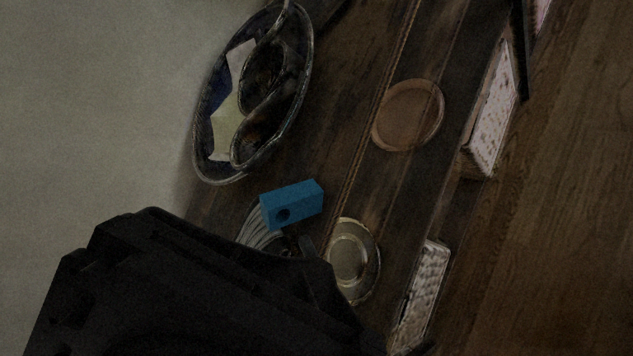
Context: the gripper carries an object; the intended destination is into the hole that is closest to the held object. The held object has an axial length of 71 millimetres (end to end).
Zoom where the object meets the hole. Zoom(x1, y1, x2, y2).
zoom(240, 180, 340, 280)
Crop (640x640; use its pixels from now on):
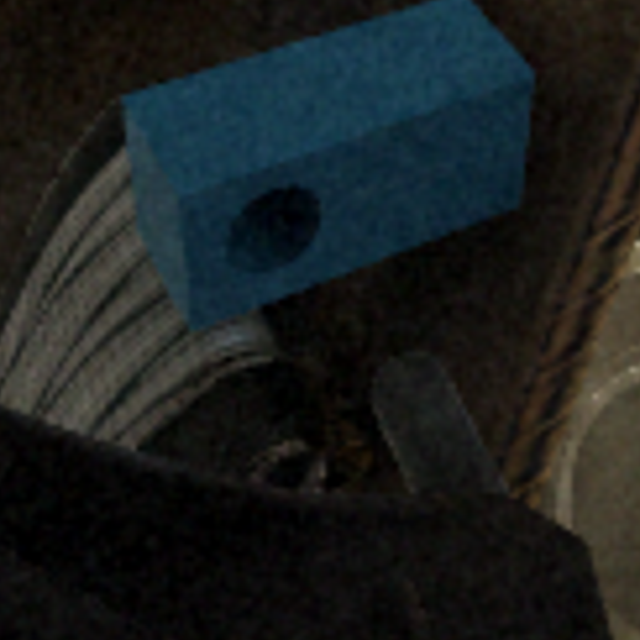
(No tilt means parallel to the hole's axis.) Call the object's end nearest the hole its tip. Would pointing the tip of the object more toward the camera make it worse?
No
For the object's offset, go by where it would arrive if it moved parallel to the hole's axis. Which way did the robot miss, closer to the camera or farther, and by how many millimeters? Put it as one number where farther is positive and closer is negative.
+5.3 mm
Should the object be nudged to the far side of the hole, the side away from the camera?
No
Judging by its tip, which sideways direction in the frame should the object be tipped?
Left
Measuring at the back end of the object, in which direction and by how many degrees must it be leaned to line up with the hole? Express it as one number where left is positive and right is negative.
-5°
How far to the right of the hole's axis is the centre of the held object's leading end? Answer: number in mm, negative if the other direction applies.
4.0
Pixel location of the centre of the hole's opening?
(274, 230)
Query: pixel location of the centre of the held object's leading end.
(403, 377)
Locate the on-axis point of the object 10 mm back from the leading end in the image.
(430, 432)
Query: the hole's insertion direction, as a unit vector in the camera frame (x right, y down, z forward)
[-0.50, -0.55, 0.67]
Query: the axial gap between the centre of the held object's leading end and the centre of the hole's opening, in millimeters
28.2
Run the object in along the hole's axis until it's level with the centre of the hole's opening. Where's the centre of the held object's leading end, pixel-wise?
(311, 235)
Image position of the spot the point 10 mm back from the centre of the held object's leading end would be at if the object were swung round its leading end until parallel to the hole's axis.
(440, 434)
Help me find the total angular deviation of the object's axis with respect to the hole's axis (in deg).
10
